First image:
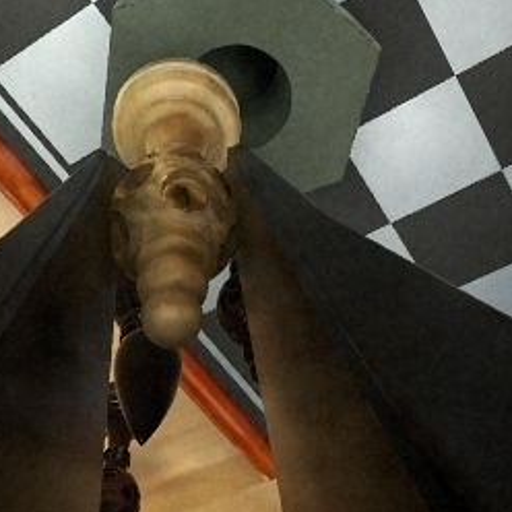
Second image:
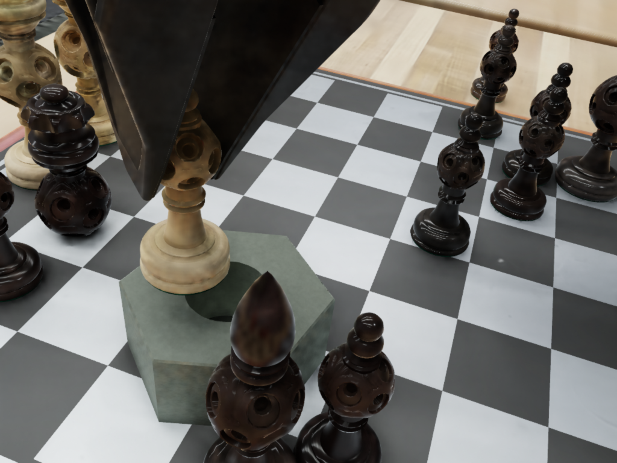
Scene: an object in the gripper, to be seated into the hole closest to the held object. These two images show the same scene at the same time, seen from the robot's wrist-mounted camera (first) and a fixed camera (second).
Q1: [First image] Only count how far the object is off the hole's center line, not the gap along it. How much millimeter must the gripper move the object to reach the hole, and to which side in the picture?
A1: 13.7 mm to the right
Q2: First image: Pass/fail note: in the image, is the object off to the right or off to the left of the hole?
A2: Off to the left
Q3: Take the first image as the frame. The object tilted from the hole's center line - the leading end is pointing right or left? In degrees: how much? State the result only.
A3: left, 1°
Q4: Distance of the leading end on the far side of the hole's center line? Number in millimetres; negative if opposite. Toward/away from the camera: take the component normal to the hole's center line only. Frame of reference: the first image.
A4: -3.9
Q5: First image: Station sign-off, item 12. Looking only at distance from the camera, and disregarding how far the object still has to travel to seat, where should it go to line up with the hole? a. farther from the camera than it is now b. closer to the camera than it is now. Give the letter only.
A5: a
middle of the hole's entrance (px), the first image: (234, 101)
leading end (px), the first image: (177, 115)
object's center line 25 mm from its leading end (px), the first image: (175, 170)
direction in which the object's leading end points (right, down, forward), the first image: [0.01, -0.43, 0.90]
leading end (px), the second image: (186, 265)
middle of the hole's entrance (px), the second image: (228, 289)
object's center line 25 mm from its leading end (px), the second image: (184, 202)
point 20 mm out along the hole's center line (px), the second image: (228, 246)
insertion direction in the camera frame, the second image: [-0.10, 0.77, 0.63]
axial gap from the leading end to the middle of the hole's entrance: 15.9 mm
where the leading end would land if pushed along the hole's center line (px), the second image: (187, 299)
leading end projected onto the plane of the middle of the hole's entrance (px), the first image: (179, 89)
